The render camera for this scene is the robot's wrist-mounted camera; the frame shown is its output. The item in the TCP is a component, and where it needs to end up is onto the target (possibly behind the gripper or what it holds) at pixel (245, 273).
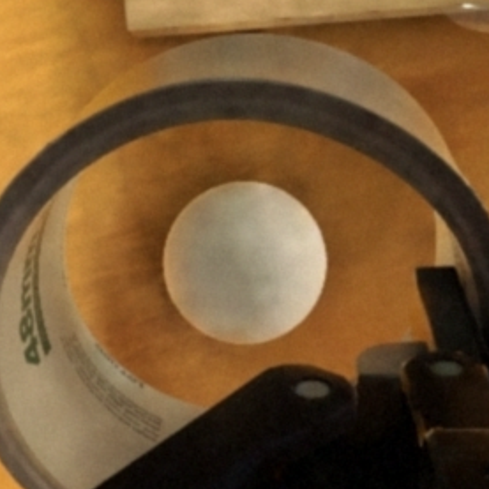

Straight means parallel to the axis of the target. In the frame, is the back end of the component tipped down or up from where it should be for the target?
down

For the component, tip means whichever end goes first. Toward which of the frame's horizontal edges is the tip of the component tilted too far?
Toward the top edge

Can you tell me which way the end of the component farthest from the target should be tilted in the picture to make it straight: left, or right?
Right

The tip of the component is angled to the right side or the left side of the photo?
It is angled to the right side.

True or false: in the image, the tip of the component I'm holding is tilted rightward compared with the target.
True

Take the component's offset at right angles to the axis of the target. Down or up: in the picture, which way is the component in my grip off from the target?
up
